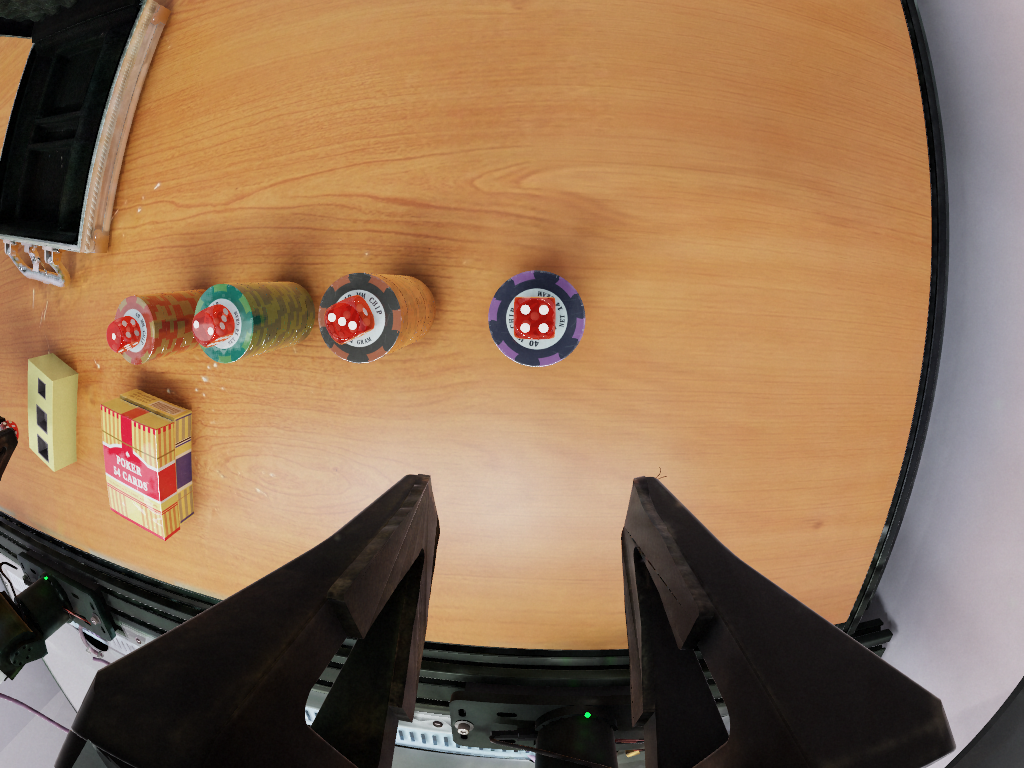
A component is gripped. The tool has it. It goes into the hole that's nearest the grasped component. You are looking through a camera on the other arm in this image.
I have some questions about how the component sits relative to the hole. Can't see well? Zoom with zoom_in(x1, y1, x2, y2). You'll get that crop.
zoom_in(0, 360, 100, 460)
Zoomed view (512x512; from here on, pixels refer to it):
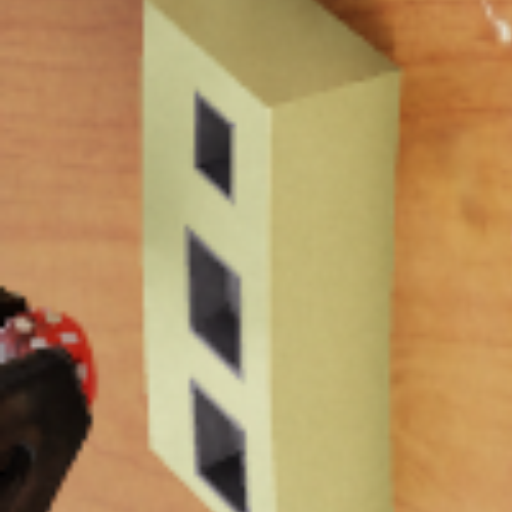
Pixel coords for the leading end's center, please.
[78, 364]
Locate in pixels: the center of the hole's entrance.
[214, 304]
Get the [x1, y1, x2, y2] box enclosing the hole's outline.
[189, 234, 240, 374]
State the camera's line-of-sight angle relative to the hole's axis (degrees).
63°
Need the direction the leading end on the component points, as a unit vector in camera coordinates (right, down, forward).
[0.02, -0.11, 0.99]
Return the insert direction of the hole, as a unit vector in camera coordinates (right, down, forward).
[0.06, -0.21, 0.98]
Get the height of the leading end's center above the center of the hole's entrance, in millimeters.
32.8 mm
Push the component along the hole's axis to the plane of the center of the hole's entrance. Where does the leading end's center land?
[213, 312]
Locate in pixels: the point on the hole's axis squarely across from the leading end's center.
[78, 355]
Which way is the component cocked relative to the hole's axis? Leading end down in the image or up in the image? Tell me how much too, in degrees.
down, 6°
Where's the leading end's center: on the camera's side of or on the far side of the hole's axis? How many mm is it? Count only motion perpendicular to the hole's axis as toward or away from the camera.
Unclear from this view: probably between 5.0 mm to the camera's side and 5.0 mm to the far side. A closer look or another angle would help.
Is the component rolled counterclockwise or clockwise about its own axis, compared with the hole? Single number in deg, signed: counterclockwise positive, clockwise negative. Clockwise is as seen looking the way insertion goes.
-2
